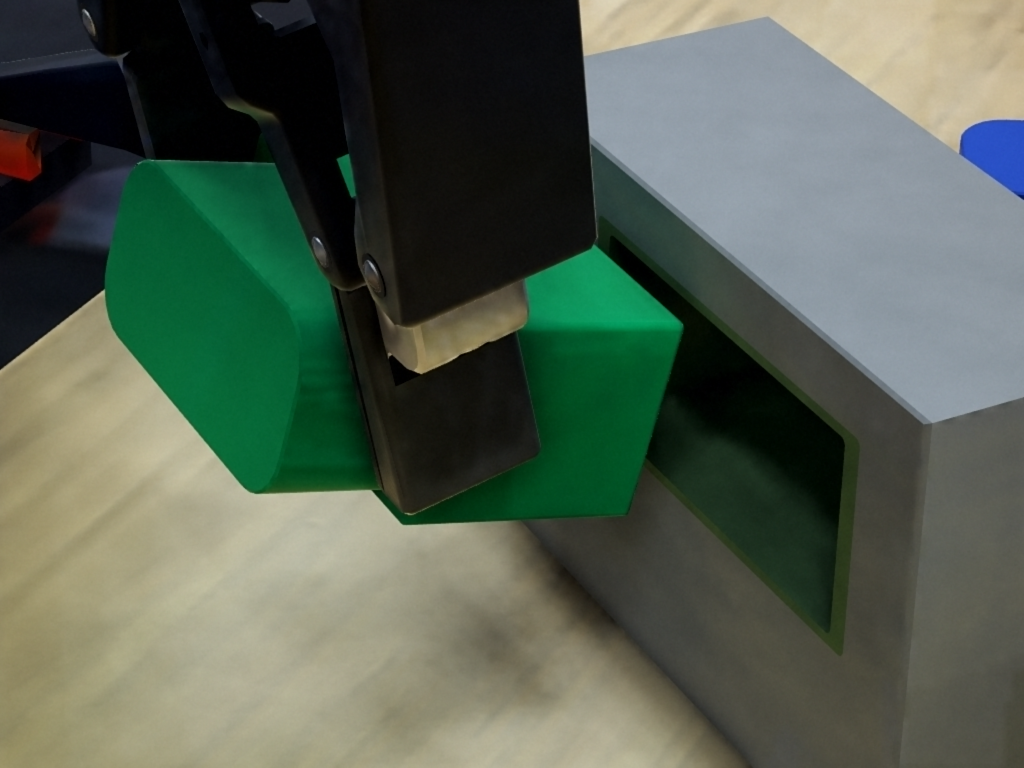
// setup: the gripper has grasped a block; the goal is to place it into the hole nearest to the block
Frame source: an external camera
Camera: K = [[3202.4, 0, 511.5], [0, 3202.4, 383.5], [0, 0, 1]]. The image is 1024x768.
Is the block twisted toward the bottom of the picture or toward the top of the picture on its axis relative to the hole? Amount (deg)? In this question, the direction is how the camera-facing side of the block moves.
1° down
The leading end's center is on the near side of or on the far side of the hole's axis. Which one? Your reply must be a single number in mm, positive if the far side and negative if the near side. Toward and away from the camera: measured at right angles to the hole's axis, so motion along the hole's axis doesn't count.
26
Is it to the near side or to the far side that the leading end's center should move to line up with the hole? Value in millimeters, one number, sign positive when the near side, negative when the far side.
26
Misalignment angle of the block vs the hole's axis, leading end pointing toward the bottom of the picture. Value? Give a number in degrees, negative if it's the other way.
11
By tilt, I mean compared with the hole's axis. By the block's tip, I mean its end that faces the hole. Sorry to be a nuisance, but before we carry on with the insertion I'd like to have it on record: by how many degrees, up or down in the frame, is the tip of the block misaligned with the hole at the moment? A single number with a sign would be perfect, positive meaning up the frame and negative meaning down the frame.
-11°
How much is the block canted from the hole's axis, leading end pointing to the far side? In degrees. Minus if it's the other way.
9
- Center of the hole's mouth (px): (715, 427)
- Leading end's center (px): (548, 320)
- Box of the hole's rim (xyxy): [603, 232, 845, 636]
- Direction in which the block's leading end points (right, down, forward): [0.84, -0.01, 0.54]
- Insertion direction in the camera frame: [0.88, -0.23, 0.40]
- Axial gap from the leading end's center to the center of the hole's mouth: 9 mm
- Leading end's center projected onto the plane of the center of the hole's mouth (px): (601, 306)
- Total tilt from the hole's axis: 15°
